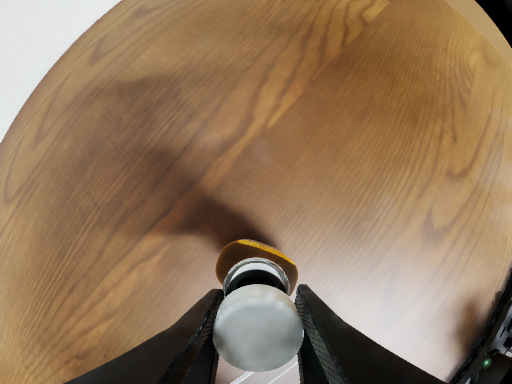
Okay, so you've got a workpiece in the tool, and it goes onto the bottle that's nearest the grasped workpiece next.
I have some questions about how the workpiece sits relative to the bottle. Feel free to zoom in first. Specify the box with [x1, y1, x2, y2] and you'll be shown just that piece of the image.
[180, 234, 330, 384]
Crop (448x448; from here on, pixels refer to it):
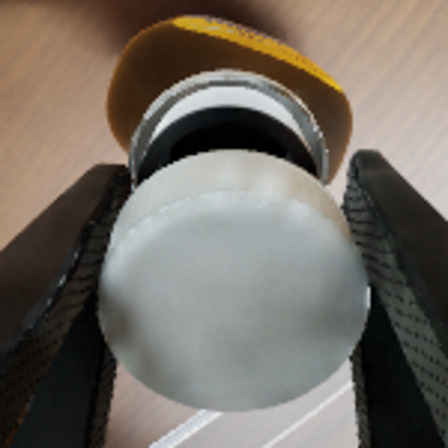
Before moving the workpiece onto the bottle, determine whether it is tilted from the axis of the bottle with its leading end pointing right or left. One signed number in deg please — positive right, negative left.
-1
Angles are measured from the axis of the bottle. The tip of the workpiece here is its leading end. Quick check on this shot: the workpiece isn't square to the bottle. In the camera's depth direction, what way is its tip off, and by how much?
Toward the camera, 4°
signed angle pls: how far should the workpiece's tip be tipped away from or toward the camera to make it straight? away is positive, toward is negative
+4°
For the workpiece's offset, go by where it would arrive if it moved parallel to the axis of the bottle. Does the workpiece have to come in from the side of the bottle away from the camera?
Yes
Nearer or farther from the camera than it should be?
farther
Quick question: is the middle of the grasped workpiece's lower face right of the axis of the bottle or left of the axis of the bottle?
Right
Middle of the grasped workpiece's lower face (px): (231, 261)
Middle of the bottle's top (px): (227, 194)
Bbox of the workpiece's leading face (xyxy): [110, 149, 352, 358]
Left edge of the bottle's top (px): (133, 191)
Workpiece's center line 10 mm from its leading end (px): (233, 298)
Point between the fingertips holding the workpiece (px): (236, 193)
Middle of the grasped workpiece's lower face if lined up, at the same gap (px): (226, 209)
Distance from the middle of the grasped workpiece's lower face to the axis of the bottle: 7 mm
